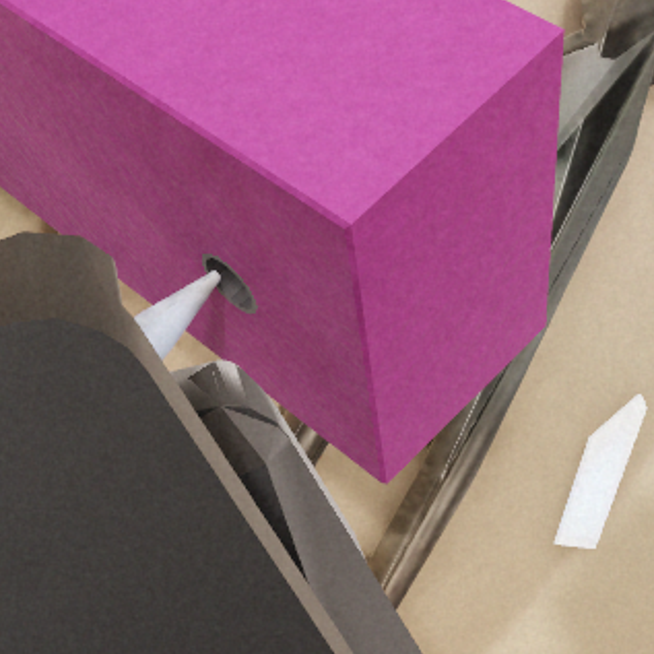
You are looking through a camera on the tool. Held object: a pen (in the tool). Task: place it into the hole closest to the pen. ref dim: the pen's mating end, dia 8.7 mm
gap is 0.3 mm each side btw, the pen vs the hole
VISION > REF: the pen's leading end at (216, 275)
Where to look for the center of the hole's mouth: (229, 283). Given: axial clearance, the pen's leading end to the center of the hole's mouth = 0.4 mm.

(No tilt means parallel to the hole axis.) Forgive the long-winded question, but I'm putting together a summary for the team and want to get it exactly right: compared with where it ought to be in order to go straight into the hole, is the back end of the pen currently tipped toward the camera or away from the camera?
Toward

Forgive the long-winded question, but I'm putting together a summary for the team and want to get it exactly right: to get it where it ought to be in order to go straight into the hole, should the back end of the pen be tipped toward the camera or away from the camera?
Away

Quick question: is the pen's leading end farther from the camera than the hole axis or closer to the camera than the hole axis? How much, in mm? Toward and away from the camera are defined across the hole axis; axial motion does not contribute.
farther, 0.3 mm
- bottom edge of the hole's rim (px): (251, 308)
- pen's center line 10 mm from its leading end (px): (169, 318)
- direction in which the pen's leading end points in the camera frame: [0.68, -0.64, 0.36]
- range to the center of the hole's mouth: 18.9 cm
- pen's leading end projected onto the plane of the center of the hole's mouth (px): (218, 273)
